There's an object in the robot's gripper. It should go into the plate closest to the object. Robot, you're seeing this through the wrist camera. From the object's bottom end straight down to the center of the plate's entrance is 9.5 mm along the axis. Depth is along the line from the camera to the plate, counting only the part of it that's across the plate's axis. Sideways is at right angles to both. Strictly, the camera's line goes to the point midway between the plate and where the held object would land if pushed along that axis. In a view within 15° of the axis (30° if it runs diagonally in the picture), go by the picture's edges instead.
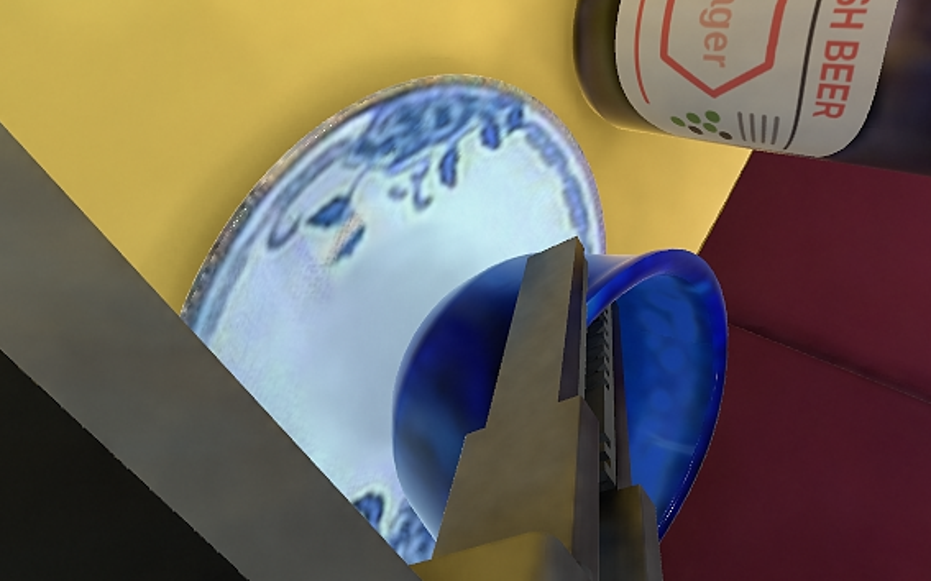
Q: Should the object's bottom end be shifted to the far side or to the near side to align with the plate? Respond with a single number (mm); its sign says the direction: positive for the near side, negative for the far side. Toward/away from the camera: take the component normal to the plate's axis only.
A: 0.9
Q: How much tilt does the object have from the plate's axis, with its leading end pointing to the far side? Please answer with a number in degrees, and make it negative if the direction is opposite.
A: 1
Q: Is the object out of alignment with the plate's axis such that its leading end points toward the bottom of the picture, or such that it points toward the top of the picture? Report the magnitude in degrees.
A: up, 1 degree
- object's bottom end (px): (474, 369)
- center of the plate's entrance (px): (448, 360)
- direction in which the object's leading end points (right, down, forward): [-0.71, -0.26, 0.65]
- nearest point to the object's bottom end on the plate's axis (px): (470, 372)
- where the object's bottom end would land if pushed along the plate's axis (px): (452, 357)
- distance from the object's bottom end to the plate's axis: 1.5 mm
